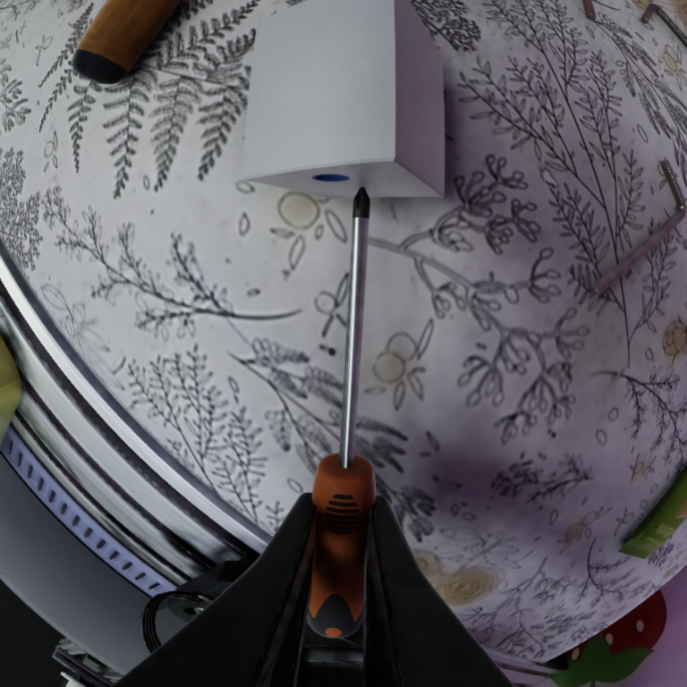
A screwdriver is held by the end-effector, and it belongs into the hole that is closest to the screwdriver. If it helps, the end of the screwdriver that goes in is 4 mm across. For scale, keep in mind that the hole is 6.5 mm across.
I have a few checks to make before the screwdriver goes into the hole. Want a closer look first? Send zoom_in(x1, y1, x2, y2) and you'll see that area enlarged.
zoom_in(290, 140, 450, 300)
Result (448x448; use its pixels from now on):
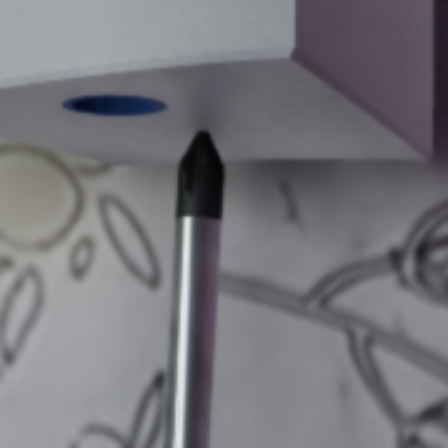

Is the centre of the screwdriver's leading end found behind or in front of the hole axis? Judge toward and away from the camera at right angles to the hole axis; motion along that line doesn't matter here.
behind

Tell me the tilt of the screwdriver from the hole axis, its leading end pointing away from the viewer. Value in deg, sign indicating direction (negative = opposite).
4

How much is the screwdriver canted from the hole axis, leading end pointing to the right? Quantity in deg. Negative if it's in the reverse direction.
1
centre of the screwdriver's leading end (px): [203, 132]
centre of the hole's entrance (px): [114, 105]
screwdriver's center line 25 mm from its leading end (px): [186, 423]
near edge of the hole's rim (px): [112, 96]
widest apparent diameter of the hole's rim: 85 px
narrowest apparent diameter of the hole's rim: 17 px
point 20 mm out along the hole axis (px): [107, 364]
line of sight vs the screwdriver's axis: 76°

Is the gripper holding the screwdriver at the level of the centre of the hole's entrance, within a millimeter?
yes
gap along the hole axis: 0.3 mm
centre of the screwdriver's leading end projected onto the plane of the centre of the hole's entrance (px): [203, 129]
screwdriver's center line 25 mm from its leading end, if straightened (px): [193, 421]
